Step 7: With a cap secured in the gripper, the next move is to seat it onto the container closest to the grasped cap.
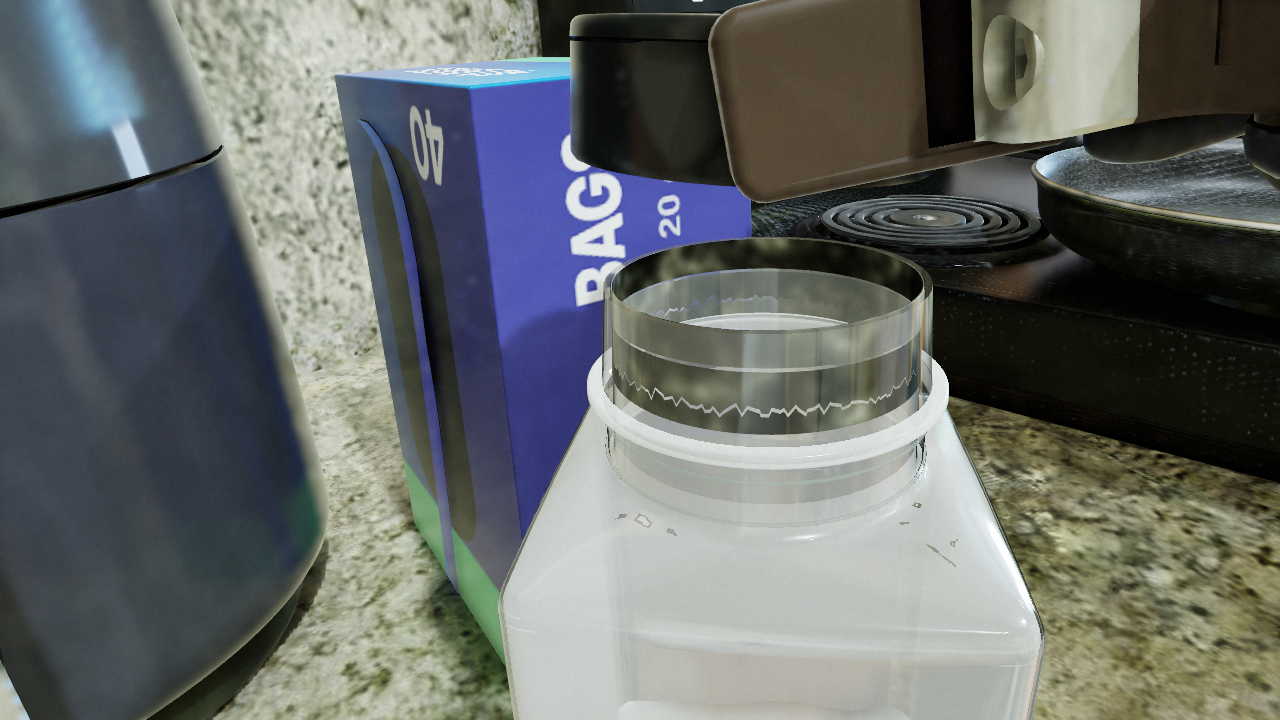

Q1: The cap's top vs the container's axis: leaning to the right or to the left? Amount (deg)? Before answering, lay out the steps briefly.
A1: Leading end at (748, 158)
10 mm back along its center line: (754, 89)
If it were straight, that would be at (748, 89)
The difference has a component of 5.2 px to the right
At about 6.78 px/mm, that's 5.2 / 6.78 = 0.8 mm
Its top leans asin(0.8 / 10) = 5° that way, so its leading end points to the left
Answer: 5 deg right

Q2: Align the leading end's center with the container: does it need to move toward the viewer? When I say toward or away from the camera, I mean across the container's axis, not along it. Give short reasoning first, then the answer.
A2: Leading end at (748, 158), container at (763, 276)
Gap along the axis ≈ 16.3 mm
Pushed straight on, it lands at (748, 260)
Its miss has a component of 16.0 px away from the viewer
Scale that way ≈ 1.82 px/mm
Offset = 16.0 / 1.82 = 8.8 mm
Answer: yes

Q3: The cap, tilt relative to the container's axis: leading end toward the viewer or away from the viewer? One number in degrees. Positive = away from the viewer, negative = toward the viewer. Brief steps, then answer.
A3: If it were straight, the cap would be seen about 81° from end-on
It's seen about 83° from end-on
Its top leans 83 - 81 = 2° away from the viewer, so its leading end points toward the viewer
Answer: -2

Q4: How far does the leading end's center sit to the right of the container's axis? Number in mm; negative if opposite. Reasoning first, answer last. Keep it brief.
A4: Leading end at (748, 158), container at (763, 276)
Gap along the axis ≈ 16.3 mm
Pushed straight on, it lands at (748, 260)
Its miss has a component of 15.3 px to the left
Scale that way ≈ 6.45 px/mm
Offset = 15.3 / 6.45 = 2.4 mm
Answer: -2.4

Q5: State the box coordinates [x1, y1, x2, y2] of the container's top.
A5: [603, 236, 933, 333]

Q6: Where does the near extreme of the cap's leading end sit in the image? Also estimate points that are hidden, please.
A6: (746, 188)

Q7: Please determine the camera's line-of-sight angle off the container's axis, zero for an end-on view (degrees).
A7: 73

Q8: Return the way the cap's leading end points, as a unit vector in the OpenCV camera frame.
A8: [-0.03, 0.93, 0.38]
